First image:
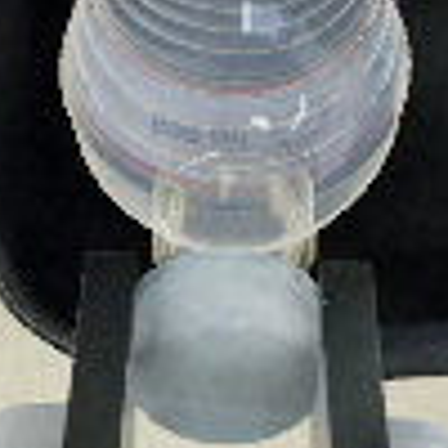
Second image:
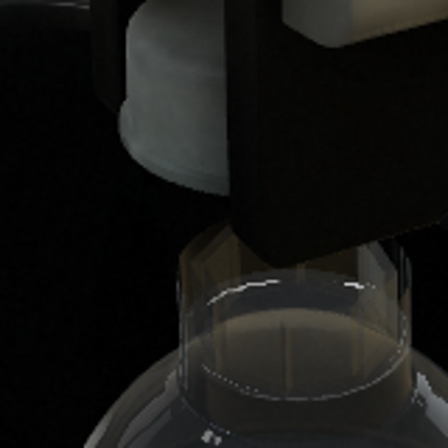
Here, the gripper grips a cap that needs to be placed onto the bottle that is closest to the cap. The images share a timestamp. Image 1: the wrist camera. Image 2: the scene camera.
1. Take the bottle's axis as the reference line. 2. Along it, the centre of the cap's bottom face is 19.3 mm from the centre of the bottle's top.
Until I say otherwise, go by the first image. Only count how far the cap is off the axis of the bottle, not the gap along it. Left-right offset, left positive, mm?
0.8 mm

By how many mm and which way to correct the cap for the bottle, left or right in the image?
0.8 mm right

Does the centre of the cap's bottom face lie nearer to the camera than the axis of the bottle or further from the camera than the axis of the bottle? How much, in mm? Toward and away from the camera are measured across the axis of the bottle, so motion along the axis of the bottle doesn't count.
Nearer, 3.9 mm

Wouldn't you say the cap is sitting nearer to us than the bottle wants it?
Yes

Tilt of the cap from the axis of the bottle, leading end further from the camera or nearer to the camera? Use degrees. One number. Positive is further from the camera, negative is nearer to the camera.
-1.0

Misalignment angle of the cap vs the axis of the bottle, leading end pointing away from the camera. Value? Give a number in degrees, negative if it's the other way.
-1.0
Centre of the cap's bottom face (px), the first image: (227, 322)
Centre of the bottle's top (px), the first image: (233, 250)
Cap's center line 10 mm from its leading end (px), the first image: (226, 375)
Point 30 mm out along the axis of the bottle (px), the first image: (233, 397)
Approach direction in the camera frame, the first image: [-0.03, -0.74, 0.67]
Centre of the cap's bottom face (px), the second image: (259, 126)
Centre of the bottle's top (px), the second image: (292, 266)
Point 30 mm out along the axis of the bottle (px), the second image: (285, 22)
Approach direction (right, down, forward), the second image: [0.11, 0.89, 0.44]
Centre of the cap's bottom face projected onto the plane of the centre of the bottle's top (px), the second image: (265, 280)
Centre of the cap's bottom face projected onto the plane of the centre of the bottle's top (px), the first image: (228, 232)

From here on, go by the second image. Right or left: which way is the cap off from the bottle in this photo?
It's off to the left.
